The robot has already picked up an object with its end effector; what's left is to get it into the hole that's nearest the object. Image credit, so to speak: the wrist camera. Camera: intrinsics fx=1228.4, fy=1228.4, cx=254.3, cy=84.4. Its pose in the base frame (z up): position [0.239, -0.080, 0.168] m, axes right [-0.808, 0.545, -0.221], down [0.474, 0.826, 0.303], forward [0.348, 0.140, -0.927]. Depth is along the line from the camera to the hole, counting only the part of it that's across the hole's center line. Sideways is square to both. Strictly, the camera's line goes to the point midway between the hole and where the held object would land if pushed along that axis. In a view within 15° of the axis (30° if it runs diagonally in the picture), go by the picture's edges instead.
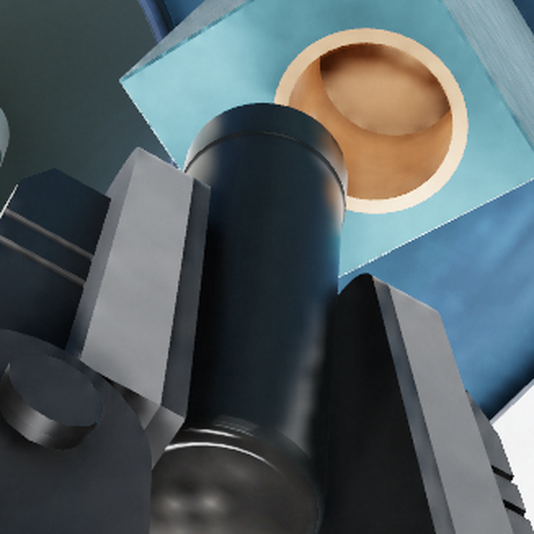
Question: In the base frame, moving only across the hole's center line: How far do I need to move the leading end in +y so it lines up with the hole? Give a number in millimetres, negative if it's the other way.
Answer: +4
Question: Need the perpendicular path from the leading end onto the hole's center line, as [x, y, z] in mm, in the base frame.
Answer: [-6.7, 4.3, 0.0]
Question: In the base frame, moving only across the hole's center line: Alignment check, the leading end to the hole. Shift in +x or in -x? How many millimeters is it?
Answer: -x, 7 mm
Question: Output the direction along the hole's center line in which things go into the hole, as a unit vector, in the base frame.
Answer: [0.00, 0.00, -1.00]
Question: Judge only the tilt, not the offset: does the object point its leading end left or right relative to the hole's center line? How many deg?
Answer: left, 10 degrees
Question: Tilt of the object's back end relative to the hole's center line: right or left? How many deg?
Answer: right, 10 degrees
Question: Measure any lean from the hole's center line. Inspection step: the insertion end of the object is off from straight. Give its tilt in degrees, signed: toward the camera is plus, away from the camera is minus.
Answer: 5°
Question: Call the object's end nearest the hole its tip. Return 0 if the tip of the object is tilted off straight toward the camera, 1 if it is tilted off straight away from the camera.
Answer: 0
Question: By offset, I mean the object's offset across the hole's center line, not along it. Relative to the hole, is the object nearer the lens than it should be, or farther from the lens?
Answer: Farther
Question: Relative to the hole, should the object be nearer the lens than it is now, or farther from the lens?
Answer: Nearer
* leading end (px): (266, 173)
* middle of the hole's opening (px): (368, 123)
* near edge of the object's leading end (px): (298, 108)
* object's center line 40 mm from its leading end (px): (220, 465)
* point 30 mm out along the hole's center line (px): (321, 237)
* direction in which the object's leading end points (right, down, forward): [0.09, -0.45, 0.89]
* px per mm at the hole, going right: 9.2
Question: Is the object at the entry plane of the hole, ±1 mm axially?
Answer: no
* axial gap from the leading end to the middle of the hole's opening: 16 mm
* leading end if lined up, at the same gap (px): (346, 177)
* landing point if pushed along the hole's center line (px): (297, 119)
